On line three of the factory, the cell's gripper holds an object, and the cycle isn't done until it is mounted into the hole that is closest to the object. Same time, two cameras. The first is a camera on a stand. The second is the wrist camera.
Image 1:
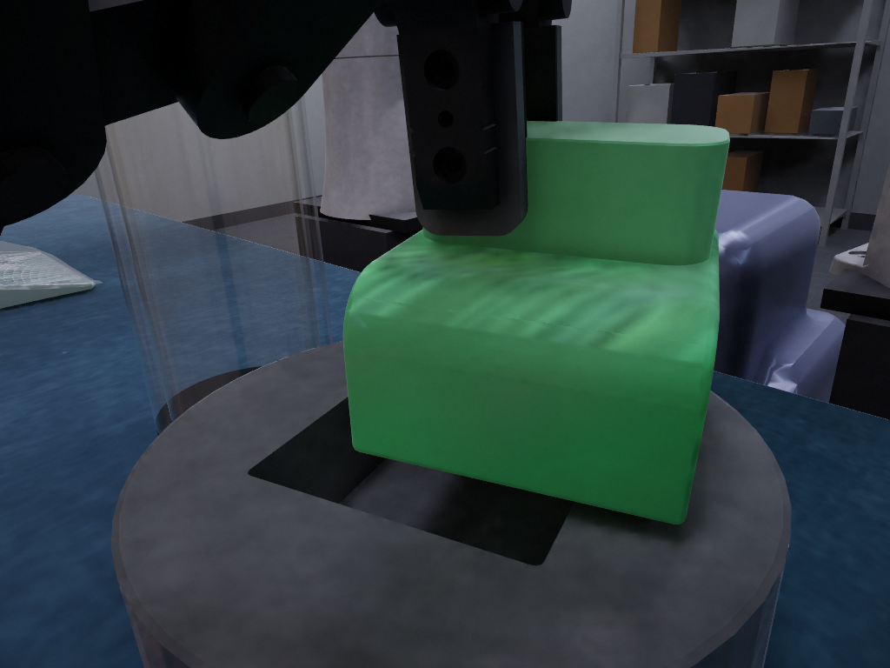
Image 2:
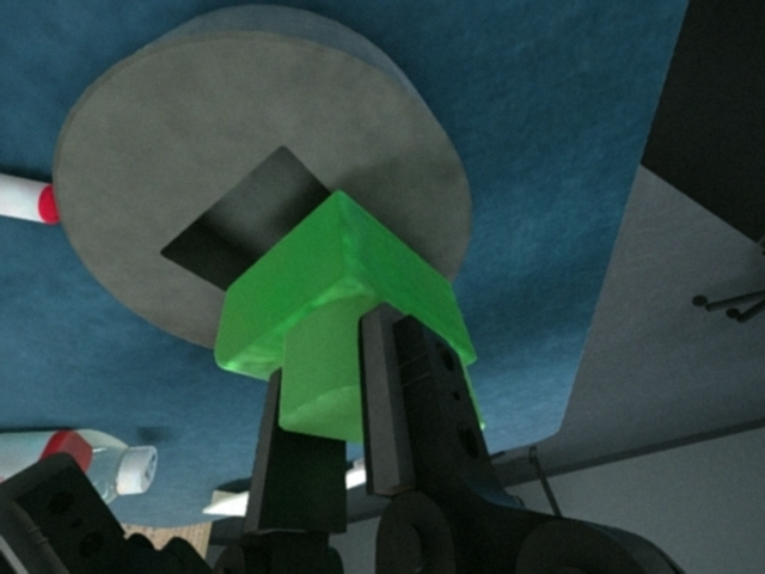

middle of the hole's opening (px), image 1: (447, 436)
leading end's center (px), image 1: (539, 408)
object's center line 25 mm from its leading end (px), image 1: (545, 307)
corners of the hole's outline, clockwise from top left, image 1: (243, 474), (394, 361), (623, 404), (541, 568)
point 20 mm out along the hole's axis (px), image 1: (444, 357)
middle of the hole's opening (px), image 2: (292, 262)
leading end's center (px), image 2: (345, 284)
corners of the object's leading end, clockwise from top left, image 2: (226, 287), (338, 185), (450, 281), (349, 342)
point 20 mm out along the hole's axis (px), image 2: (289, 301)
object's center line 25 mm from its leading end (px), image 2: (349, 338)
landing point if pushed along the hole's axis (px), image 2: (344, 273)
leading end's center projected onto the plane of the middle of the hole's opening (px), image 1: (539, 430)
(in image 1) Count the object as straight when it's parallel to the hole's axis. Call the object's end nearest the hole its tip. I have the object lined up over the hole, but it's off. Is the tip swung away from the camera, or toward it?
Away from the camera.
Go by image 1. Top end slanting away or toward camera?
toward
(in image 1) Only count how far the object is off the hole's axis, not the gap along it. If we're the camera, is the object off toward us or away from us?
away from us
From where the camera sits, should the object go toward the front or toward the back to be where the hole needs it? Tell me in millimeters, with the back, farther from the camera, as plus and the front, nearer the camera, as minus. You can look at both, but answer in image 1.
-2.4 mm
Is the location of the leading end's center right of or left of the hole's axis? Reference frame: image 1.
right
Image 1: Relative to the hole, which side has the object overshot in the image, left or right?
Right
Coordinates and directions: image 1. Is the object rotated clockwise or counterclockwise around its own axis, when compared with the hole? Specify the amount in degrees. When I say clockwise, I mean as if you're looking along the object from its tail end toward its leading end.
5.9° counterclockwise
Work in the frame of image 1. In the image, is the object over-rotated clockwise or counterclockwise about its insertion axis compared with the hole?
counterclockwise
